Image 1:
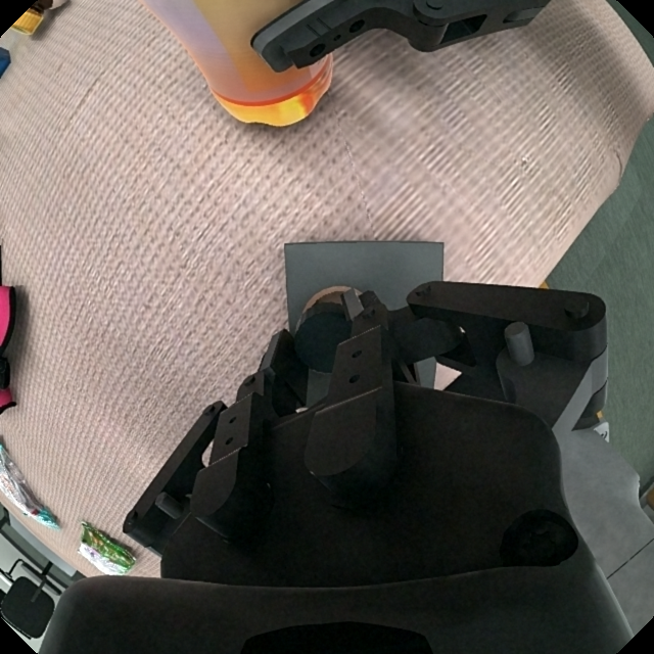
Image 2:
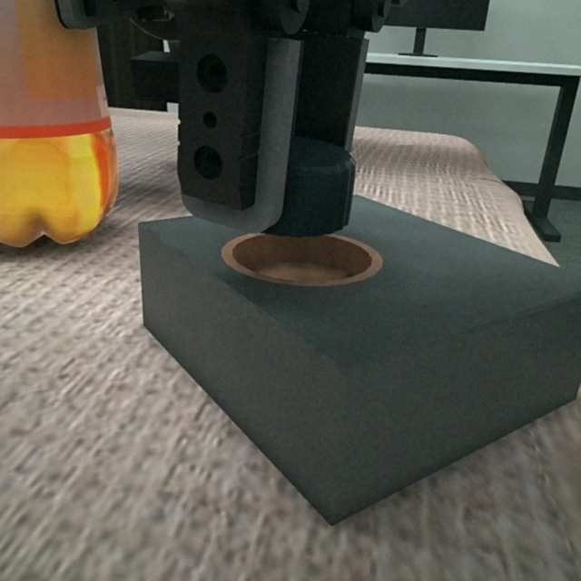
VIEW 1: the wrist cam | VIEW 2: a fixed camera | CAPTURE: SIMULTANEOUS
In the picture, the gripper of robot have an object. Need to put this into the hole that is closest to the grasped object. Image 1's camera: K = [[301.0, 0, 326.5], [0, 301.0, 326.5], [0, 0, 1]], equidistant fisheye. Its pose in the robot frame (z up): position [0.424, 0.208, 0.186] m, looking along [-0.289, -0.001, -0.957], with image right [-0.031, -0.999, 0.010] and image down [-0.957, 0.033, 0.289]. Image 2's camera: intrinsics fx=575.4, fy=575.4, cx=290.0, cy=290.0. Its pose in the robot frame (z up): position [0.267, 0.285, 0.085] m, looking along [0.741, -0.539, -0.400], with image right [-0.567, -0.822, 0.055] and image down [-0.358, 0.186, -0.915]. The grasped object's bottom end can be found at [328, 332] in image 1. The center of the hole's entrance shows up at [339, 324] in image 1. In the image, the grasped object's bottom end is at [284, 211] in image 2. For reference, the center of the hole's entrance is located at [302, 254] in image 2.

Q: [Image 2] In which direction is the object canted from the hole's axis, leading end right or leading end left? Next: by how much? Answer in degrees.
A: 2° left
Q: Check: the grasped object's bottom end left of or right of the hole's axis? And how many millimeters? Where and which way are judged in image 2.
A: 5 mm left
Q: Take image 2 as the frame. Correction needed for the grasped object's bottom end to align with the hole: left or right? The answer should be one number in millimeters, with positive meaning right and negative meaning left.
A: 5
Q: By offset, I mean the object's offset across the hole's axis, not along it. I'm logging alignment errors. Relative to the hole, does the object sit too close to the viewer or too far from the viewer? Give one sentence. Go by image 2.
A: It sits too close to the viewer.
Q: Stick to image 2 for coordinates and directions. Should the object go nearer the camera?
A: No
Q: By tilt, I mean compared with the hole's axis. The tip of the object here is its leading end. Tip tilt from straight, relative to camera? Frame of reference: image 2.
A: 4° away from the camera.
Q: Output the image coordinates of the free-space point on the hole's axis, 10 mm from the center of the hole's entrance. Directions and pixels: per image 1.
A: [340, 330]
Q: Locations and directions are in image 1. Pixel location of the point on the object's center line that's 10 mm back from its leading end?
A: [328, 340]
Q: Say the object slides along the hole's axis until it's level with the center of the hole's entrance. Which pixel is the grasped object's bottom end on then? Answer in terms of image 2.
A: [282, 258]
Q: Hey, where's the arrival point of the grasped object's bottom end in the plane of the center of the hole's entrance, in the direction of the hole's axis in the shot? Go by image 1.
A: [327, 325]
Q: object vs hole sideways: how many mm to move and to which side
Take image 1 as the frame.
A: 6 mm, right
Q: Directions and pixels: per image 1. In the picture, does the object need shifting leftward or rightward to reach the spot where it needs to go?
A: It needs shifting rightward.
